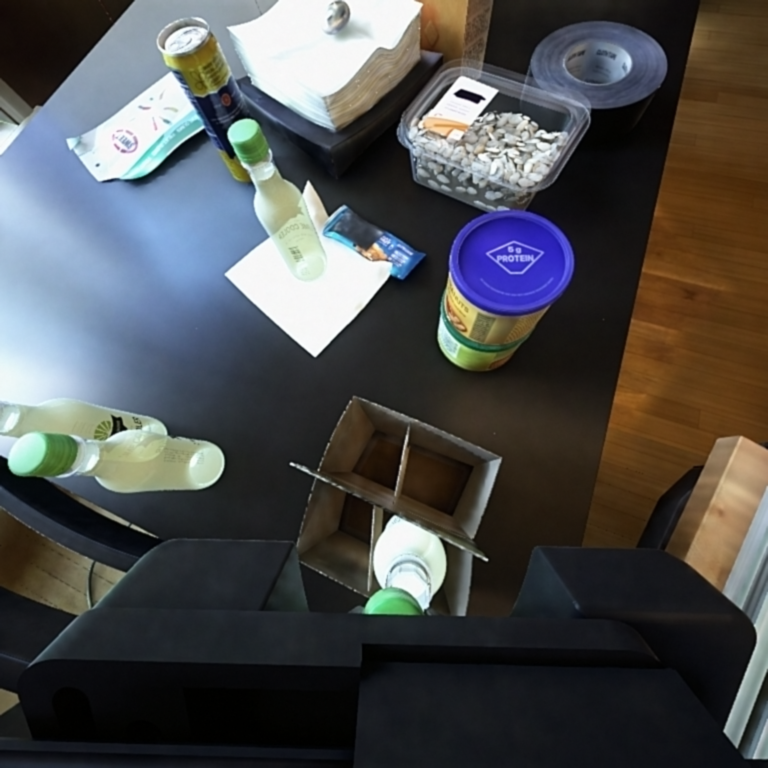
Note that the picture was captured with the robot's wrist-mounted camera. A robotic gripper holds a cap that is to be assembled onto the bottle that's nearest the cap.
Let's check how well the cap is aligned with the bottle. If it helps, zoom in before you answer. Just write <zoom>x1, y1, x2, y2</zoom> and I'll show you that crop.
<zoom>330, 560, 480, 710</zoom>
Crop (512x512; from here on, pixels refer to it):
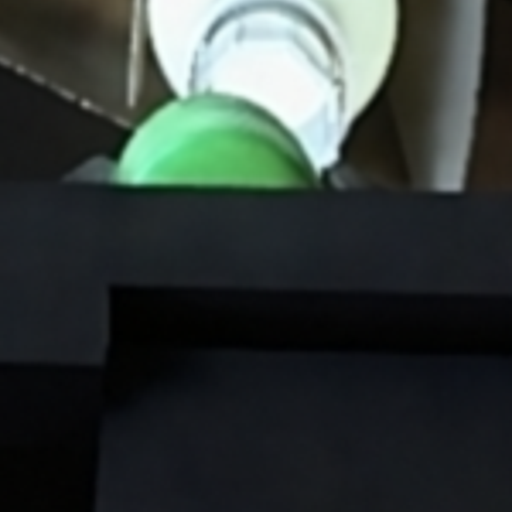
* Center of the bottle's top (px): [264, 121]
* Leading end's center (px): [215, 217]
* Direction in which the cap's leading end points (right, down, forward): [-0.02, 0.38, 0.93]
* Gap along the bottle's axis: 0.0174 m
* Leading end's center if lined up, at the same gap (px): [261, 171]
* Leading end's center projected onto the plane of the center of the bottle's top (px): [224, 161]

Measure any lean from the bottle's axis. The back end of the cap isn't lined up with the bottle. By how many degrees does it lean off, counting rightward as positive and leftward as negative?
+5°

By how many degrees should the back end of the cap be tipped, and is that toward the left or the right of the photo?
5°, toward the left.

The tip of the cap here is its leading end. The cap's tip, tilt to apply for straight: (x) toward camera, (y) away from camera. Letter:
x

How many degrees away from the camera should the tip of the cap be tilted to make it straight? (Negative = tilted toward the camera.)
-6°

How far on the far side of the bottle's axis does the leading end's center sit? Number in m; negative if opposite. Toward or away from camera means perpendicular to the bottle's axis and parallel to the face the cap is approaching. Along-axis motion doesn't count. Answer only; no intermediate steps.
0.0055

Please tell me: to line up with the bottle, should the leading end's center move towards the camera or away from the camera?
Towards
